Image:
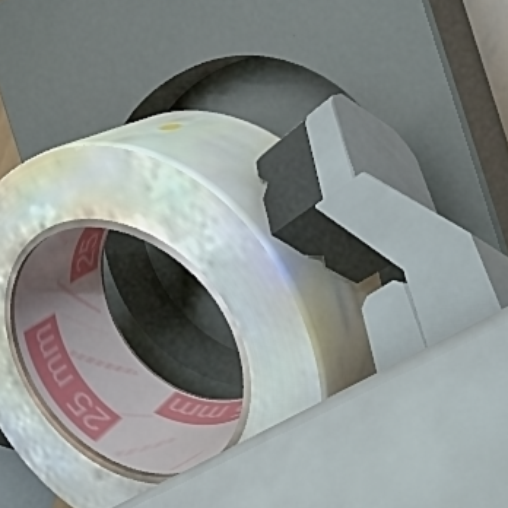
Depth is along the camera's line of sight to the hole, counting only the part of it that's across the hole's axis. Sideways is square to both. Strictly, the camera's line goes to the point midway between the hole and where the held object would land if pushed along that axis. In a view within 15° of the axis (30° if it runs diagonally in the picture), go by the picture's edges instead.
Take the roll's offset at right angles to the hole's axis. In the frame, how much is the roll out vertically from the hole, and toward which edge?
7.4 mm, toward the bottom edge

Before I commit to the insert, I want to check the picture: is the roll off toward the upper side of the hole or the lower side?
It's off toward the lower side in the picture.

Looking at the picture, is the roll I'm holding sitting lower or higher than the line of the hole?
lower

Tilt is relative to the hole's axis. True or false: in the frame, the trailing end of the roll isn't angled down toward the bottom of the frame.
False

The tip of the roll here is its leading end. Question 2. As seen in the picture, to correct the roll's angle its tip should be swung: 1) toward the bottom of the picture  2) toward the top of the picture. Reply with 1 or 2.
1

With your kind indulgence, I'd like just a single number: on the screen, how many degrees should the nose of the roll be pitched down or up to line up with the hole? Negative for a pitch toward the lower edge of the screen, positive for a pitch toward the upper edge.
-4°

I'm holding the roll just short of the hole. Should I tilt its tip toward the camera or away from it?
Away from the camera.

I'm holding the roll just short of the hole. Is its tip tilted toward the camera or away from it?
Toward the camera.

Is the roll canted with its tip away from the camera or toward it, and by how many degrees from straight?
Tip toward the camera, 4°
